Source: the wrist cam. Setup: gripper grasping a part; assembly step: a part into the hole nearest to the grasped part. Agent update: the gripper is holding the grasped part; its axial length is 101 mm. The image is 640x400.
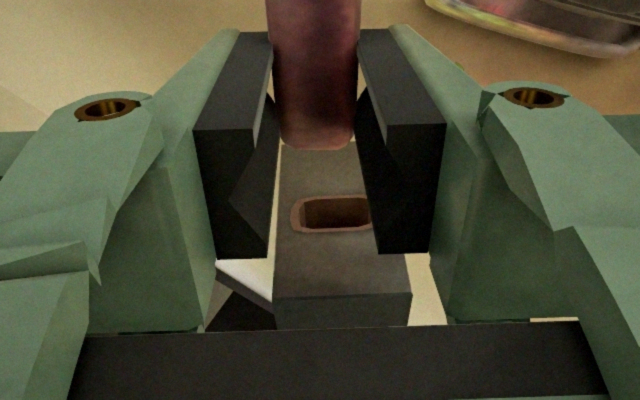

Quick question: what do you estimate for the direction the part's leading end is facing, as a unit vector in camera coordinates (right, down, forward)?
[0.02, 0.72, 0.70]

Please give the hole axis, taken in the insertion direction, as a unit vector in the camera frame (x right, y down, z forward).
[0.04, 0.72, 0.69]

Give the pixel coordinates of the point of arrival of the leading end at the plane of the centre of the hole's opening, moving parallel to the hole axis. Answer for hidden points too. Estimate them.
[322, 212]

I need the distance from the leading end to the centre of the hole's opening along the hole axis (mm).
24.0

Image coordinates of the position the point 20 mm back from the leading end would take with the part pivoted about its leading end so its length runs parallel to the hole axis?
[315, 69]

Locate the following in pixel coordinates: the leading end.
[319, 144]

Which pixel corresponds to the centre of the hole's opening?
[336, 212]

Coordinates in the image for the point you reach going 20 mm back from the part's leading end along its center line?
[317, 69]

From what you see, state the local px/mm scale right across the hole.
3.5

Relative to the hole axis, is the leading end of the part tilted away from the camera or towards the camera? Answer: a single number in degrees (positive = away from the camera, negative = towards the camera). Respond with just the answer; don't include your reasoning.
0

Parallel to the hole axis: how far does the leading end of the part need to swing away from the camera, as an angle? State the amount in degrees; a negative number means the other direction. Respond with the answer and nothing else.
0

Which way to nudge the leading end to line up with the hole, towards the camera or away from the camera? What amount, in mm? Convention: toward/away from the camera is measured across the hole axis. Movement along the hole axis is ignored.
0.1 mm towards
